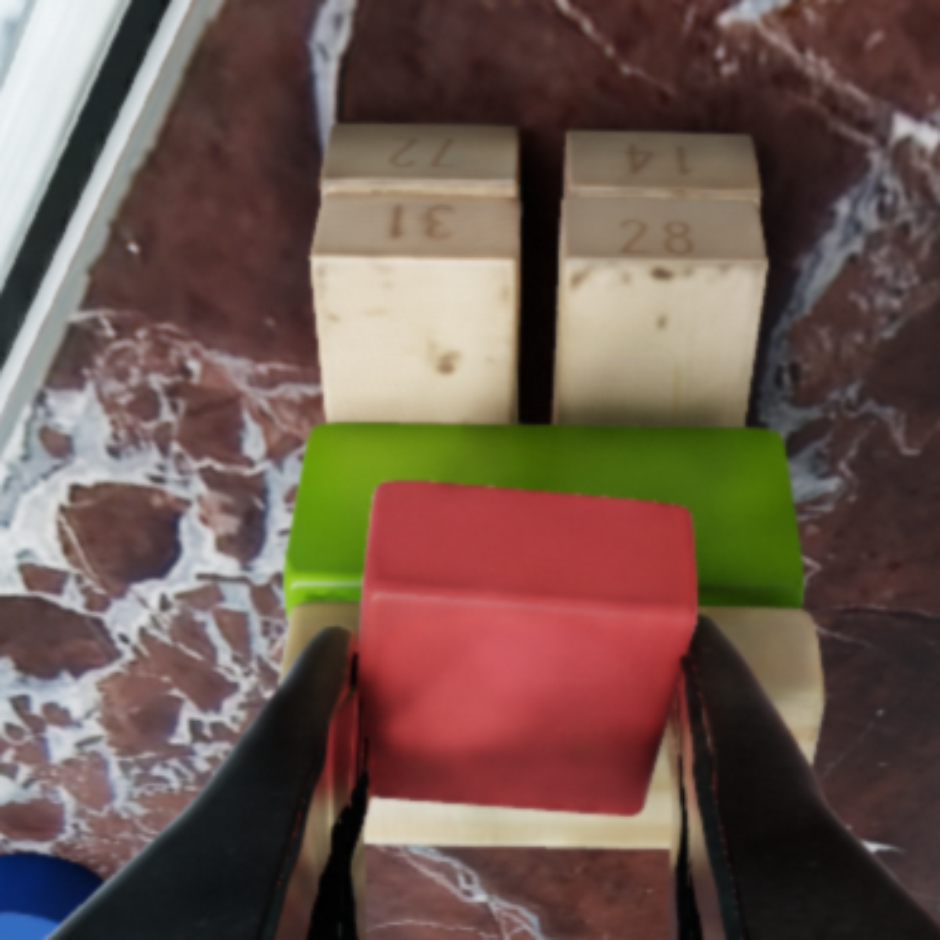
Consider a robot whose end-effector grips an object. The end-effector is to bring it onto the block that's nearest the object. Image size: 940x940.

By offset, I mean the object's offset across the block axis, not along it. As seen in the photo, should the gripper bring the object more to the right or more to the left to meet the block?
It should bring it more to the right.
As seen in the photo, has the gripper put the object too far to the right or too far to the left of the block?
It has put it too far to the left.
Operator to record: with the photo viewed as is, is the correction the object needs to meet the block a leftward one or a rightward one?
Rightward
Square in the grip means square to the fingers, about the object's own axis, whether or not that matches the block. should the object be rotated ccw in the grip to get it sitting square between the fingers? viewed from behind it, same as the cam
yes
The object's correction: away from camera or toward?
Away from the camera.
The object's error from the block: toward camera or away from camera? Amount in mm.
Toward camera, 30 mm.
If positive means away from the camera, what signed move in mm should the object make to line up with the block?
+30 mm
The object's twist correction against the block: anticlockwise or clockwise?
The twist correction is anticlockwise.
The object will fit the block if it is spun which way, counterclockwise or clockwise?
counterclockwise
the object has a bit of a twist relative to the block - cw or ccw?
cw
